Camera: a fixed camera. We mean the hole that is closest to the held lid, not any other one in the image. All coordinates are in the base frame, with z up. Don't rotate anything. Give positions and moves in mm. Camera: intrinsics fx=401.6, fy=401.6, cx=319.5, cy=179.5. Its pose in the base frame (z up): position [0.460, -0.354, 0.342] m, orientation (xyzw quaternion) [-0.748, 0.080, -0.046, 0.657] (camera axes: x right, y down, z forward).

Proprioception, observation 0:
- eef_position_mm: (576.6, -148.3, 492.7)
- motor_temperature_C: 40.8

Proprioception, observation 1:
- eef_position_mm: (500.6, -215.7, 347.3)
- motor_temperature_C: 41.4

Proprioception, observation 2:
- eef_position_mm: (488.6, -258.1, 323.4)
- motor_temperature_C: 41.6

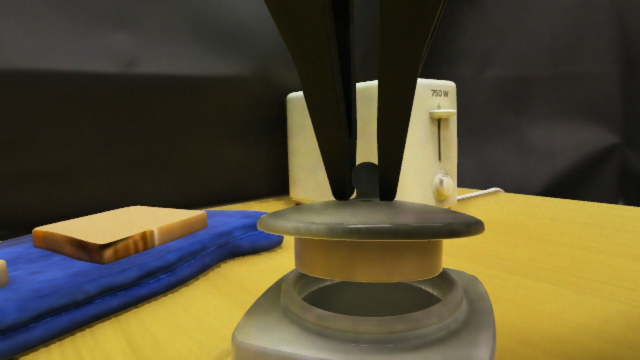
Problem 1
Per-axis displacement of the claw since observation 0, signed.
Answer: (-88.0, -109.8, -169.3)
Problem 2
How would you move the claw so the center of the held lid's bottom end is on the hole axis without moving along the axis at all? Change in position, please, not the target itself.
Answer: (2.4, 6.1, 0.0)
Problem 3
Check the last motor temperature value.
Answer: 41.6 C
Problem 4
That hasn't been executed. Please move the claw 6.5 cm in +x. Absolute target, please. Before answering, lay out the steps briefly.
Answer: Now at (488.6, -258.1, 323.4)
Move by (65.0, 0.0, 0.0)
x: 488.6 + 65.0 = 553.6
y: -258.1 + 0.0 = -258.1
z: 323.4 + 0.0 = 323.4
So: (553.6, -258.1, 323.4)
